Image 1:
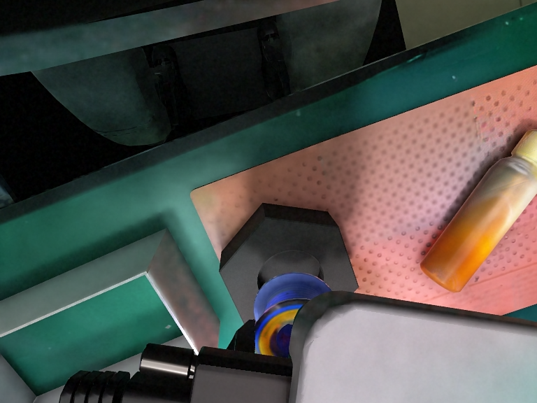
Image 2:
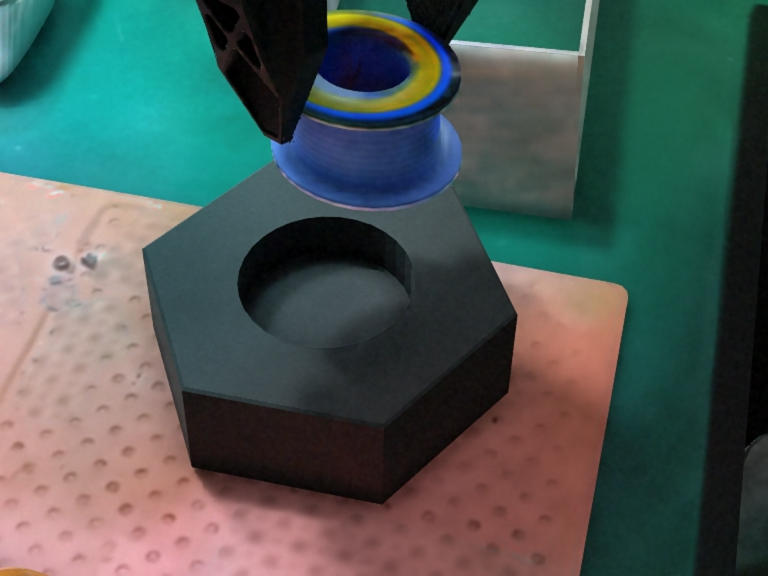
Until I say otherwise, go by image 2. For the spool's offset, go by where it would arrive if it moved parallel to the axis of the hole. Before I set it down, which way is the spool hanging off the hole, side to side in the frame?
Right
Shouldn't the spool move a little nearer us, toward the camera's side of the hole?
No
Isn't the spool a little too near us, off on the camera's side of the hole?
Yes
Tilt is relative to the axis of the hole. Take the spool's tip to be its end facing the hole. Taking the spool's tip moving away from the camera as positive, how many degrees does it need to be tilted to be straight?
5.3°
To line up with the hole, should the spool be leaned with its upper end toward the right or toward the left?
Its upper end should be leaned toward the left.
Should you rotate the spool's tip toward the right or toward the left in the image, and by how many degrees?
Toward the right, 4.4°
